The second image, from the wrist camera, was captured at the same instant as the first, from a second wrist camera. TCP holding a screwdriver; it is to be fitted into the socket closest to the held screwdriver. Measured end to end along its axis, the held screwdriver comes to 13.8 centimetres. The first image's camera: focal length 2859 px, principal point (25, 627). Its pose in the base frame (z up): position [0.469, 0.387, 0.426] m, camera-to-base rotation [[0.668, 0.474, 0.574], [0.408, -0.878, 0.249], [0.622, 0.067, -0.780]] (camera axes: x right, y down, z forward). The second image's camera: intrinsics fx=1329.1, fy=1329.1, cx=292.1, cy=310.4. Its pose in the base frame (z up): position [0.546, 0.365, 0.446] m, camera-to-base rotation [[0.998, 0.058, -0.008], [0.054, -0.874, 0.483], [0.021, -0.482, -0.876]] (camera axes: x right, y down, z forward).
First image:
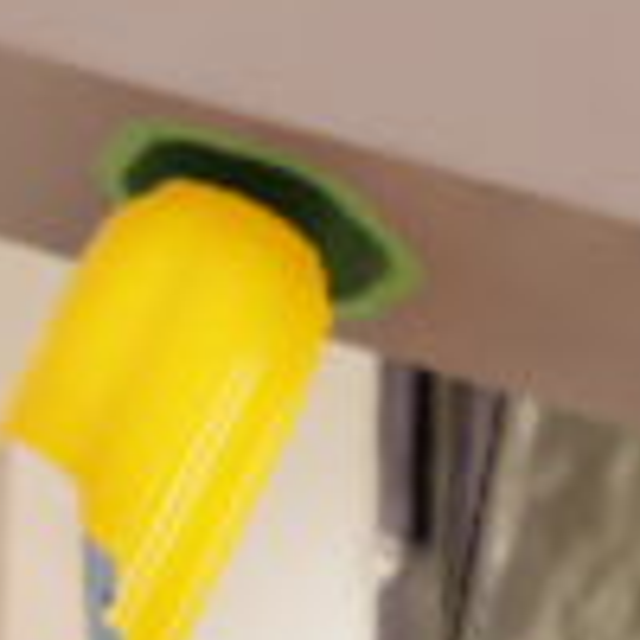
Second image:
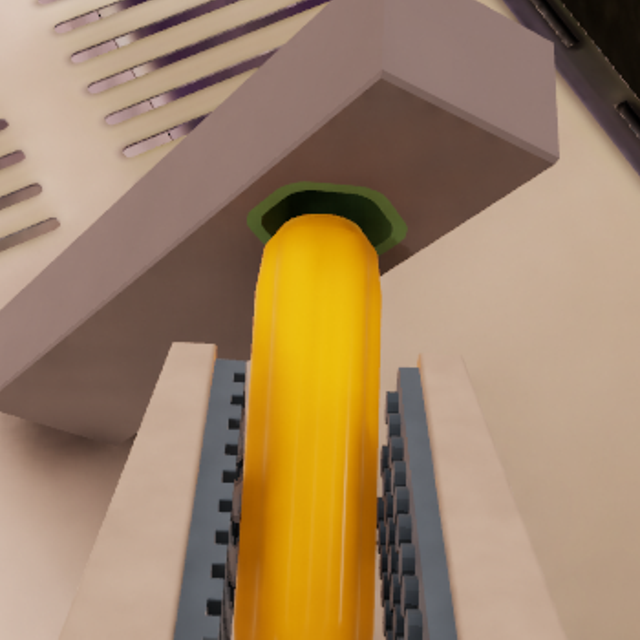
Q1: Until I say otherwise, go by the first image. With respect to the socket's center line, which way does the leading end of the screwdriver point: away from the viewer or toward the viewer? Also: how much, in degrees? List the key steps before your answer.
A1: If it were straight, the screwdriver would be seen about 66° from end-on
It's seen about 70° from end-on
Its rear end leans 70 - 66 = 4° away from the viewer, so its leading end points toward the viewer
Answer: 4° toward
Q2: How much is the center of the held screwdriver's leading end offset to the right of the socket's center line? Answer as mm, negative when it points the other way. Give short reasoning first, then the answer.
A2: Leading end at (242, 223), socket at (255, 222)
Gap along the axis ≈ 0.4 mm
Pushed straight in, it lands at (245, 216)
Its miss has a component of 11.1 px to the left
Scale that way ≈ 20.25 px/mm
Offset = 11.1 / 20.25 = 0.5 mm
Answer: -0.5
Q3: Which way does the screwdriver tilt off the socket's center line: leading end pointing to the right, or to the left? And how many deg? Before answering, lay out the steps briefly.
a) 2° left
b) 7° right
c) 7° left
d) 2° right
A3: Leading end at (242, 223)
10 mm back along its center line: (153, 397)
If it were straight, that would be at (162, 397)
The difference has a component of 8.3 px to the left
At about 20.6 px/mm, that's 8.3 / 20.6 = 0.4 mm
Its rear end leans asin(0.4 / 10) = 2° that way, so its leading end points to the right
Answer: d
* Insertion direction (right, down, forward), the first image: [0.41, -0.88, 0.25]
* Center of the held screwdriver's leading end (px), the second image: (321, 229)
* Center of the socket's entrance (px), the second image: (326, 226)
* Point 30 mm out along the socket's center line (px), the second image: (314, 480)
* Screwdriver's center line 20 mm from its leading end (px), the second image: (313, 399)
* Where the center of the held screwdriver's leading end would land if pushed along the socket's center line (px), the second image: (321, 226)
